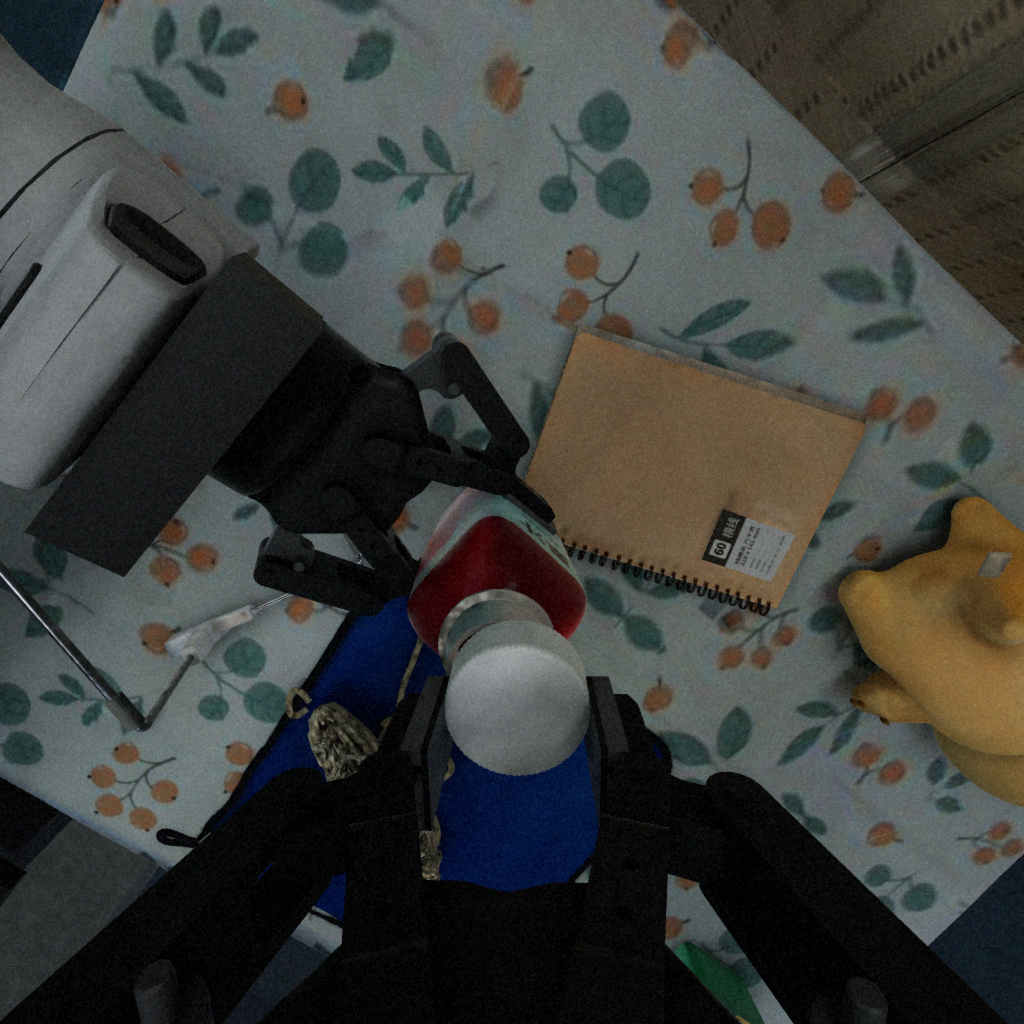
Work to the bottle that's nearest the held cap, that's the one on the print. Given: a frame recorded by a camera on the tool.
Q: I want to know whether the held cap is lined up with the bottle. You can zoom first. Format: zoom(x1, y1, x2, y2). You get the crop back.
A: zoom(410, 550, 650, 790)
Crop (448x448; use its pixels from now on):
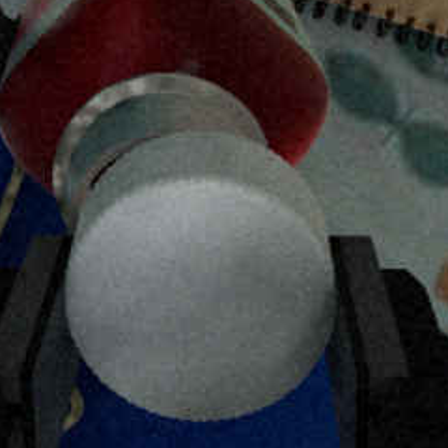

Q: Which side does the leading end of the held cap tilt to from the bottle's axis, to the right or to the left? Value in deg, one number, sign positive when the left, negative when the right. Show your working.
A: Leading end at (201, 247)
10 mm back along its center line: (200, 281)
If it were straight, that would be at (204, 282)
The difference has a component of 3.9 px to the left
At about 6.55 px/mm, that's 3.9 / 6.55 = 0.6 mm
Its tail end leans asin(0.6 / 10) = 3° that way, so its leading end points to the right
Answer: -3

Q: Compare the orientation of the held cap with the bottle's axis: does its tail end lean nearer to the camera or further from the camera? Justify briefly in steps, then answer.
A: If it were straight, the held cap would be seen about 31° from end-on
It's seen about 30° from end-on
Its tail end leans 31 - 30 = 1° nearer to the camera, so its leading end points further from the camera
Answer: Nearer

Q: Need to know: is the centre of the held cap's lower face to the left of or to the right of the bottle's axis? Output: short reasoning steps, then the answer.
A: Leading end at (201, 247), bottle at (163, 224)
Gap along the axis ≈ 7.7 mm
Pushed straight on, it lands at (200, 222)
Its miss has a component of 36.2 px to the right
Scale that way ≈ 5.91 px/mm
Offset = 36.2 / 5.91 = 6.1 mm
Answer: Right
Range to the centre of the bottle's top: 18.1 cm
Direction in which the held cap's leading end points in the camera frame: [0.03, -0.21, 0.98]
